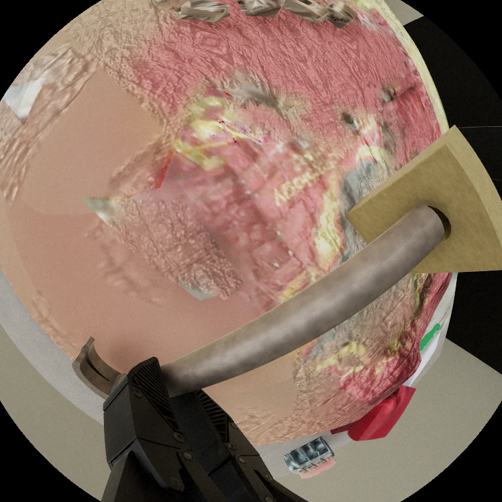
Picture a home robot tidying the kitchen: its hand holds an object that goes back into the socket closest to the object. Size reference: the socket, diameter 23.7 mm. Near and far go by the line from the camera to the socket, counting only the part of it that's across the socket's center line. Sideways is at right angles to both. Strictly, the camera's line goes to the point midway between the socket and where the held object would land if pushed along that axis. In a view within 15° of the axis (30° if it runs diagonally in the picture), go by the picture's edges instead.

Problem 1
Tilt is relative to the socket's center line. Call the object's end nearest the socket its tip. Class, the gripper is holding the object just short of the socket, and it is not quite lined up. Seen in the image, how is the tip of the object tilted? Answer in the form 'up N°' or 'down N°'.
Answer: down 14°

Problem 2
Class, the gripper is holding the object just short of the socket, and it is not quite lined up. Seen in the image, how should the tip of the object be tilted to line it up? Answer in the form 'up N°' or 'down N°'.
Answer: up 14°

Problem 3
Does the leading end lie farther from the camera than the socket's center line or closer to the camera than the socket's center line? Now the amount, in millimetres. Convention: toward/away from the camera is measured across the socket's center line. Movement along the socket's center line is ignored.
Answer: 4.6 mm closer

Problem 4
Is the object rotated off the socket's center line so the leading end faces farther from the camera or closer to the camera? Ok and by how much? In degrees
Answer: 6 degrees closer

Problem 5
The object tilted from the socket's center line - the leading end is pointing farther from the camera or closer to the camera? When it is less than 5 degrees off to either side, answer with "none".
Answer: Closer
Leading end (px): (428, 223)
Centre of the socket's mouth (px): (432, 224)
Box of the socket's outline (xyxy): [415, 205, 451, 241]
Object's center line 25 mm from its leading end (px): (396, 252)
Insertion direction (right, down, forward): [0.74, -0.67, 0.04]
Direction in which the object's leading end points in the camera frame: [0.81, -0.56, -0.18]
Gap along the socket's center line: 5.9 mm
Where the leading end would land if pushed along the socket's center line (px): (432, 216)
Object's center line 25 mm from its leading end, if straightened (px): (406, 258)
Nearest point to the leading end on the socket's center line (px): (428, 231)
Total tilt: 15 degrees
